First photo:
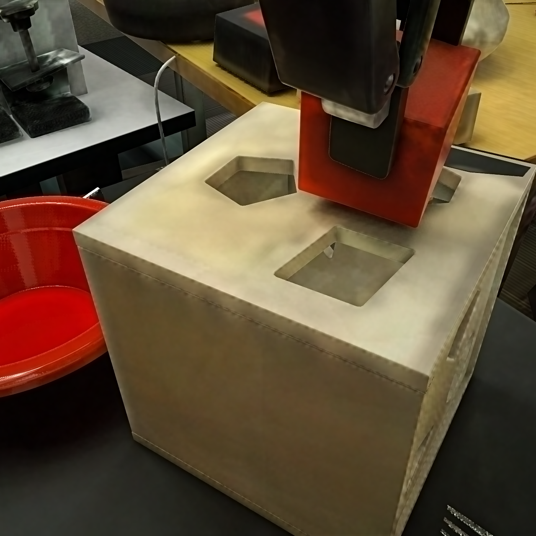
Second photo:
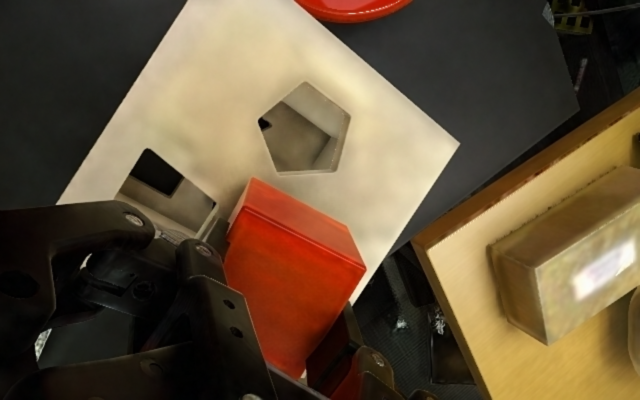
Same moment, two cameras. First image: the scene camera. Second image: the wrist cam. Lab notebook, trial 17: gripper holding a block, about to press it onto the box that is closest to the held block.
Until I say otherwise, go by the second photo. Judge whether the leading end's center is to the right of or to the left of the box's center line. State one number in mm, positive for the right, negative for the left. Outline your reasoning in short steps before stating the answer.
Leading end at [274, 249], box at [271, 194]
Gap along the axis ≈ 11.2 mm
Pushed straight on, it lands at [268, 240]
Its miss has a component of 4.6 px to the left
Scale that way ≈ 2.23 px/mm
Offset = 4.6 / 2.23 = 2.1 mm
Answer: -2.1
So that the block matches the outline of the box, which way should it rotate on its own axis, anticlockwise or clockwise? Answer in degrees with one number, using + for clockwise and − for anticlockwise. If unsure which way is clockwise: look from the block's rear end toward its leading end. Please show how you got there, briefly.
Across its leading end, its midline runs from [225, 225] to [321, 272]
Matched to the box, that would run from [228, 220] to [318, 276]
So it's rolled about 6° anticlockwise
Answer: +6
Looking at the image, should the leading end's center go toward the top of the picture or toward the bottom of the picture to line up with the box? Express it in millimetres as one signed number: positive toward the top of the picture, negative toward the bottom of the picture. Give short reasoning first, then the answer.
Leading end at [274, 249], box at [271, 194]
Gap along the axis ≈ 11.2 mm
Pushed straight on, it lands at [268, 240]
Its miss has a component of 45.9 px toward the bottom of the picture
Scale that way ≈ 2.16 px/mm
Offset = 45.9 / 2.16 = 21.2 mm
Answer: +21.2
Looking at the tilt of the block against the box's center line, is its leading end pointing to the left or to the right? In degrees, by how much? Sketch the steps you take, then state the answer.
Leading end at [274, 249]
30 mm back along its center line: [273, 278]
If it were straight, that would be at [294, 278]
The difference has a component of 21.0 px to the left
At about 2.7 px/mm, that's 21.0 / 2.7 = 7.8 mm
Its rear end leans asin(7.8 / 30) = 15° that way, so its leading end points to the right
Answer: 15° right
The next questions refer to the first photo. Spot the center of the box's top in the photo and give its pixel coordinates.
[319, 194]
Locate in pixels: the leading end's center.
[375, 169]
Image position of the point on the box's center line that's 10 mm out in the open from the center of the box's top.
[320, 172]
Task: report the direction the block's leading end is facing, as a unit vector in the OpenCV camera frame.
[0.02, 0.58, 0.81]
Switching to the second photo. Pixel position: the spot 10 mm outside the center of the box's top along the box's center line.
[277, 199]
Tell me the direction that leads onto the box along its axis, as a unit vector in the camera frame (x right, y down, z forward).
[-0.34, -0.25, 0.91]
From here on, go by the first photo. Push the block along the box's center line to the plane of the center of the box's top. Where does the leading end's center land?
[372, 194]
